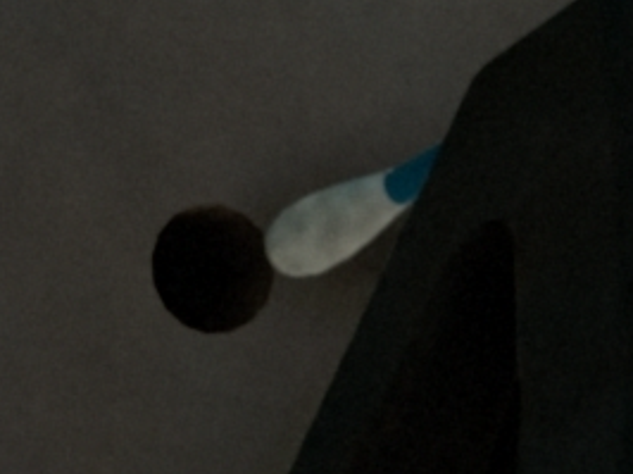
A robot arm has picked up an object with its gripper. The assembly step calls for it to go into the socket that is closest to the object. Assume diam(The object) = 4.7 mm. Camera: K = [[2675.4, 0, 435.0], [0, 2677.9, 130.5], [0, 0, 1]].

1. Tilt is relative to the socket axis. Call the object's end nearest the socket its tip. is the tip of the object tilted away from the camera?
no

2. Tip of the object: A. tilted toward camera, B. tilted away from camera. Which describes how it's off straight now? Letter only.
A

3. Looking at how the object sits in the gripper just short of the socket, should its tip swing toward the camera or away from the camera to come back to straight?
Its tip should swing 9° away from the camera.

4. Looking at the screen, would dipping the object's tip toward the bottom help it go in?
No

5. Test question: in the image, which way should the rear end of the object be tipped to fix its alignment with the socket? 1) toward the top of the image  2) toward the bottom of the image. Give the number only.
2
